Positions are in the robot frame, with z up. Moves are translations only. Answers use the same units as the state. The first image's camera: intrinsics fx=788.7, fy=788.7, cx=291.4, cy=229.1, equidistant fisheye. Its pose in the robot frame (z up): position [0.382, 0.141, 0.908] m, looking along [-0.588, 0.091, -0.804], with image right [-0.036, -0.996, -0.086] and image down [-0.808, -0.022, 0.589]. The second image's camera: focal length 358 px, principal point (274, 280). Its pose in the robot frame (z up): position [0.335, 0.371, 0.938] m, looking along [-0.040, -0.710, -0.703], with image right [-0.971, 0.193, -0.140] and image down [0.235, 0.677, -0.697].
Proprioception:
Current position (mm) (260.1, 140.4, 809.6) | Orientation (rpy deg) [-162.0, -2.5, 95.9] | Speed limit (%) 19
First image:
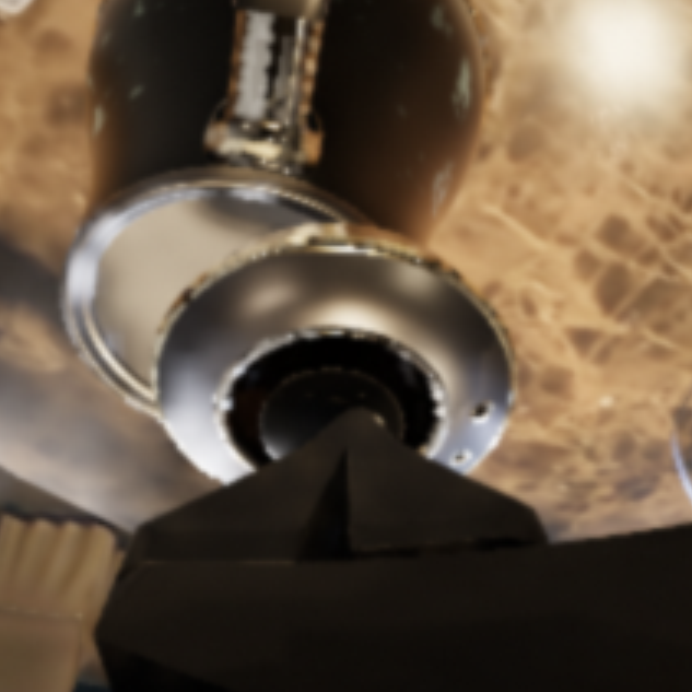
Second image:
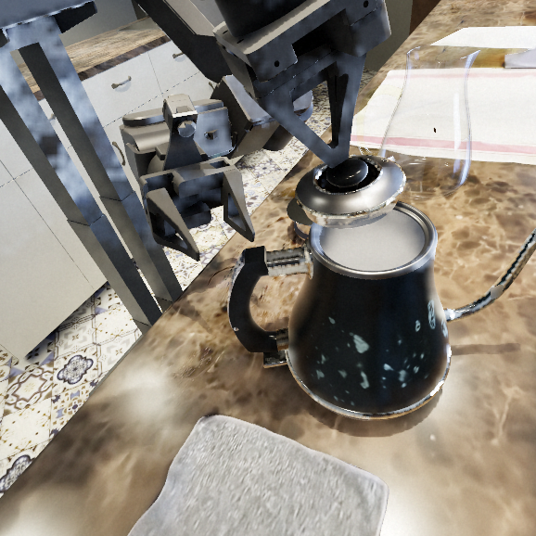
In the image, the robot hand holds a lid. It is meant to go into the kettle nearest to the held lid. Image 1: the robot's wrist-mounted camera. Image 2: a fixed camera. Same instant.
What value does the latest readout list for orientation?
[-162.0, -2.5, 95.9]

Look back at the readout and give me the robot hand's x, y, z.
(260.1, 140.4, 809.6)
